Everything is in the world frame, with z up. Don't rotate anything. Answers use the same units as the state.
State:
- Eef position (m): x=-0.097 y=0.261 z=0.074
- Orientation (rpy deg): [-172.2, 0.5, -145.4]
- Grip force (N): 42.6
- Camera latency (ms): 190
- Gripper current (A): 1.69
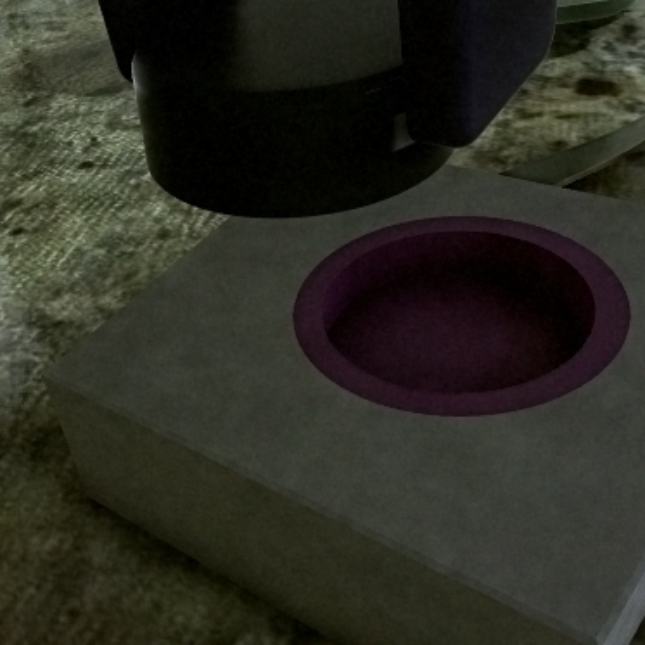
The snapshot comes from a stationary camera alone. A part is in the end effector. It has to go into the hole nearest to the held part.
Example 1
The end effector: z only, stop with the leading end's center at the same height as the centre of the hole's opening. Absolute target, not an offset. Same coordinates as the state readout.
x=-0.097 y=0.261 z=0.039
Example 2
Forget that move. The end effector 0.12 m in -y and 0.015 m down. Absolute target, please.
x=-0.097 y=0.141 z=0.059
